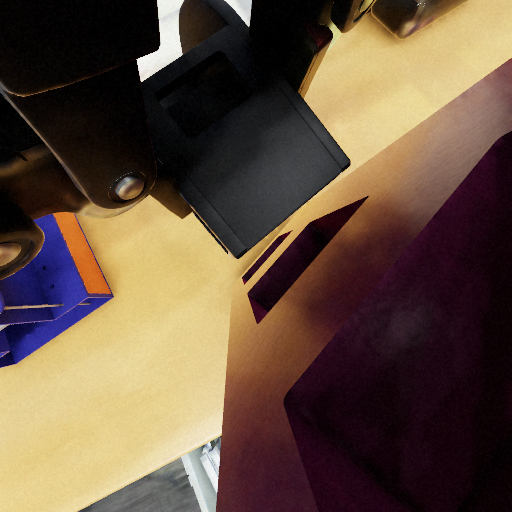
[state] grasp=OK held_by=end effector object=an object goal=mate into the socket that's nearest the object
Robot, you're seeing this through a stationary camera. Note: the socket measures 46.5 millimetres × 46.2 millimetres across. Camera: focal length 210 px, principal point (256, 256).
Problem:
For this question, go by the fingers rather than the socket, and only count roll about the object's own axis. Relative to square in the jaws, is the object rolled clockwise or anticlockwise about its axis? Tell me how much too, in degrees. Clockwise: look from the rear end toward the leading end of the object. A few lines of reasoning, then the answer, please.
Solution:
Across its leading end, its midline runs from (234, 261) to (320, 189)
Square in the fingers, that would run from (234, 261) to (320, 188)
So it's rolled about 1° anticlockwise
Final answer: 1 degree anticlockwise
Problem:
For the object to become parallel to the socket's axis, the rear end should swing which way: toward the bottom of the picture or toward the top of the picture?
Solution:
Down
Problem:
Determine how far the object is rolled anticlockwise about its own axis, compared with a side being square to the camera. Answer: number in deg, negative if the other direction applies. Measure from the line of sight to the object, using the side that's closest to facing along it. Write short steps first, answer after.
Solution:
Across its leading end, its midline runs from (234, 261) to (320, 189)
Square to the camera, that would run from (235, 259) to (326, 184)
So it's rolled about 17° anticlockwise
Final answer: 17
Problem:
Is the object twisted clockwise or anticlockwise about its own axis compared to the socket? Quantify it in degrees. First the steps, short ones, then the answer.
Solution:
Across its leading end, its midline runs from (234, 261) to (320, 189)
Matched to the socket, that would run from (234, 261) to (321, 188)
So it's rolled about 2° anticlockwise
Final answer: 2 degrees anticlockwise
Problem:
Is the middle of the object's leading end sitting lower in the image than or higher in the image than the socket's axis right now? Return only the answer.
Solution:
Higher
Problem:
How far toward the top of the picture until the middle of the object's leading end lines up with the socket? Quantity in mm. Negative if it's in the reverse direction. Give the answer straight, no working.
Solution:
-6.1
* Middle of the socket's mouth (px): (291, 257)
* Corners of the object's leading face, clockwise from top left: (232, 261), (301, 204), (354, 162), (237, 260)
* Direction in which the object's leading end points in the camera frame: [0.64, 0.77, 0.06]
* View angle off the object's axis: 89 degrees
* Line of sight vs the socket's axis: 78 degrees
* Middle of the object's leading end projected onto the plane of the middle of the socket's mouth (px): (300, 244)
